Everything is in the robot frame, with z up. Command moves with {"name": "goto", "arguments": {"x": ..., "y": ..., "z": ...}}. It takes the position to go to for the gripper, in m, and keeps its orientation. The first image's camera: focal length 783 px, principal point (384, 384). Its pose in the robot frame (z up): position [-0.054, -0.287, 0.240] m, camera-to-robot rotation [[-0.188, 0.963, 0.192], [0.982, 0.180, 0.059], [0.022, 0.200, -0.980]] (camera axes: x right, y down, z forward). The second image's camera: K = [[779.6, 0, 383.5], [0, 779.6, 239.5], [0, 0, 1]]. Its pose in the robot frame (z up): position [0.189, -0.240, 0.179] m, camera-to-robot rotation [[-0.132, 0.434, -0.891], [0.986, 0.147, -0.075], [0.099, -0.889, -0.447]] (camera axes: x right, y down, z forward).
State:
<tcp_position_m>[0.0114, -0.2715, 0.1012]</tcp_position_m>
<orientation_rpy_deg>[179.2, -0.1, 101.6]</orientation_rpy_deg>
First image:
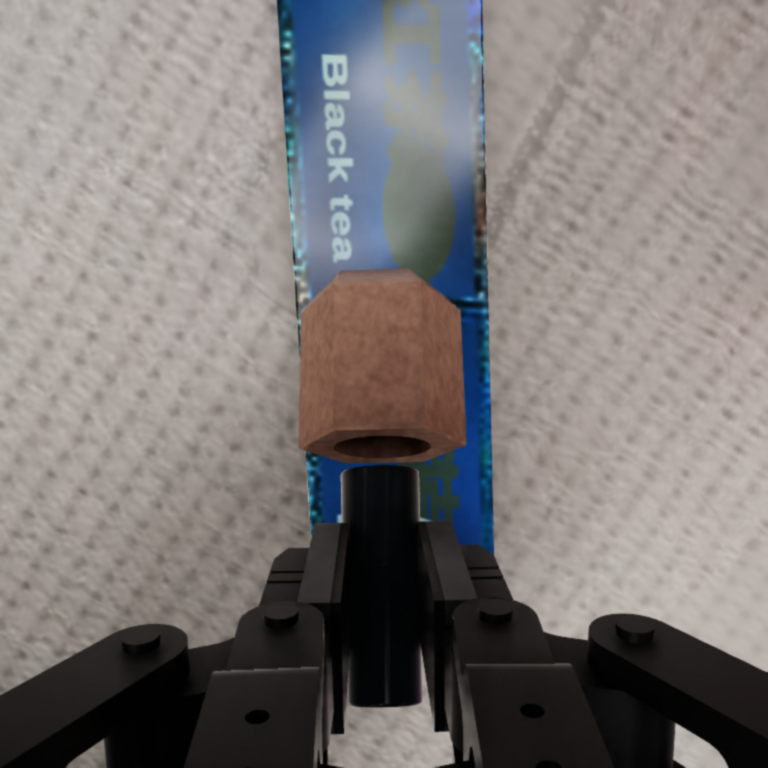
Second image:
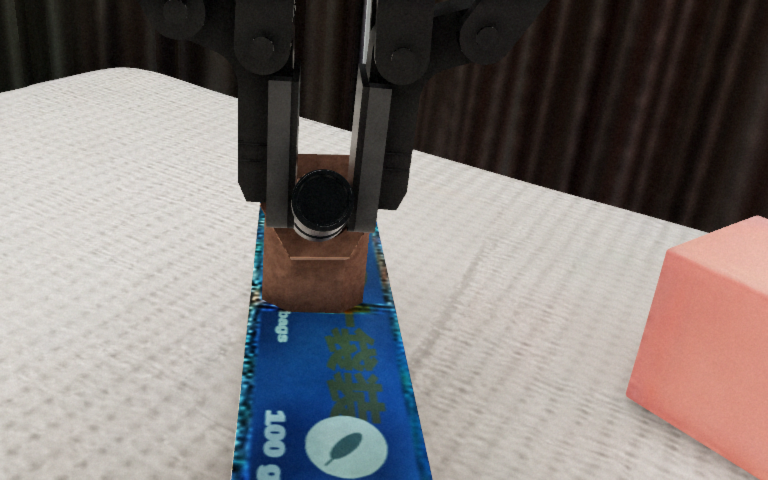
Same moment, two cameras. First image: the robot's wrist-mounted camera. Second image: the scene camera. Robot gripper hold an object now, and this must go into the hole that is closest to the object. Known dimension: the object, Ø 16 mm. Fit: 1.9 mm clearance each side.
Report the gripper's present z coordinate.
0.1012 m
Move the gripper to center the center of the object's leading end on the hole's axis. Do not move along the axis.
{"name": "goto", "arguments": {"x": 0.0101, "y": -0.2712, "z": 0.1034}}
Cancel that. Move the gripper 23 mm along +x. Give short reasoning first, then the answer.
Now at [0.0114, -0.2715, 0.1012]
Move by [0.0230, 0.0000, 0.0000]
x: 0.0114 + 0.0230 = 0.0344
y: -0.2715 + 0.0000 = -0.2715
z: 0.1012 + 0.0000 = 0.1012
Final answer: {"name": "goto", "arguments": {"x": 0.0344, "y": -0.2715, "z": 0.1012}}
